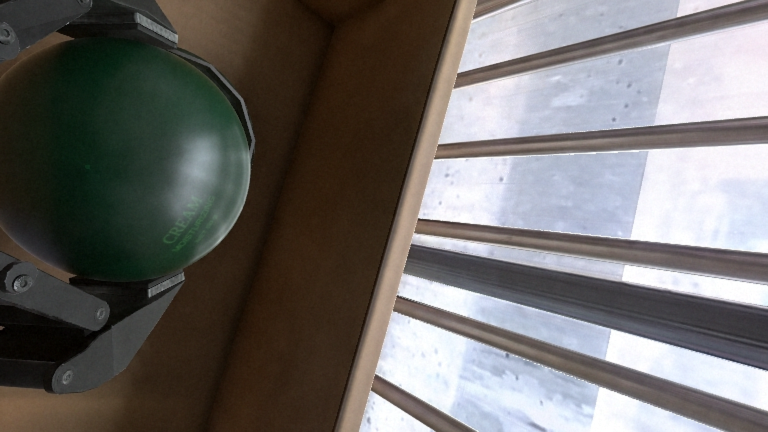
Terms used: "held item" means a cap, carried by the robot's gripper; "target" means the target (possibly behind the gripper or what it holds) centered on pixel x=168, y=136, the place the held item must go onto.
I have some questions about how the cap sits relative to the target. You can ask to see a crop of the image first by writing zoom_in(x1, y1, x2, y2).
zoom_in(0, 0, 400, 400)
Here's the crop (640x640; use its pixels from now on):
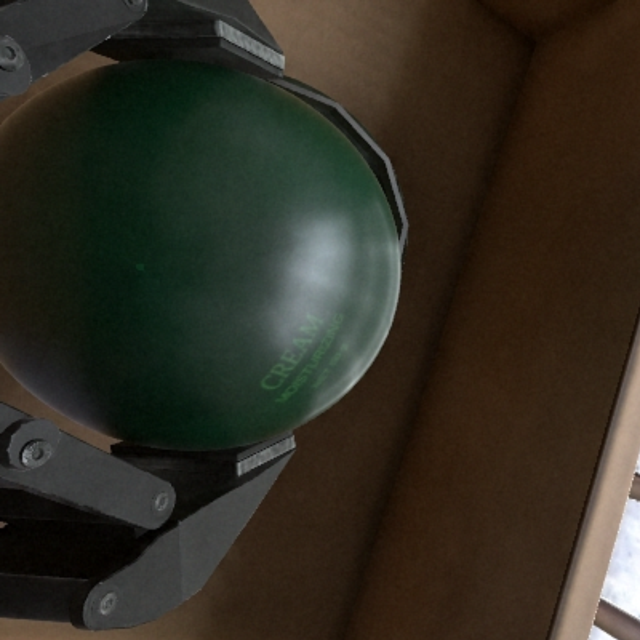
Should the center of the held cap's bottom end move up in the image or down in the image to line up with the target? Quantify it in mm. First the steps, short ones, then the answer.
Leading end at [204, 262], target at [269, 218]
Gap along the axis ≈ 27.4 mm
Pushed straight on, it lands at [187, 265]
Its miss has a component of 49.2 px down in the image
Scale that way ≈ 4.22 px/mm
Offset = 49.2 / 4.22 = 11.7 mm
Answer: up, 11.7 mm
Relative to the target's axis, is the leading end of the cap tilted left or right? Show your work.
Leading end at [204, 262]
20 mm back along its center line: [163, 264]
If it were straight, that would be at [219, 259]
The difference has a component of 54.7 px left
At about 6.66 px/mm, that's 54.7 / 6.66 = 8.2 mm
Its tail end leans asin(8.2 / 20) = 24° that way, so its leading end points right
Answer: right
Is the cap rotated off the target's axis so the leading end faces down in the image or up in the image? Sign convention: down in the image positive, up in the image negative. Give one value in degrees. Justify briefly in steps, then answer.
Leading end at [204, 262]
20 mm back along its center line: [163, 264]
If it were straight, that would be at [219, 259]
The difference has a component of 5.9 px down in the image
At about 5.75 px/mm, that's 5.9 / 5.75 = 1.0 mm
Its tail end leans asin(1.0 / 20) = 3° that way, so its leading end points up in the image
Answer: -3
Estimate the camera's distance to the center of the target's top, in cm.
19.1 cm
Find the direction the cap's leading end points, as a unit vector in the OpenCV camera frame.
[-0.23, -0.14, 0.96]
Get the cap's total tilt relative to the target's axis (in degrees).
24°
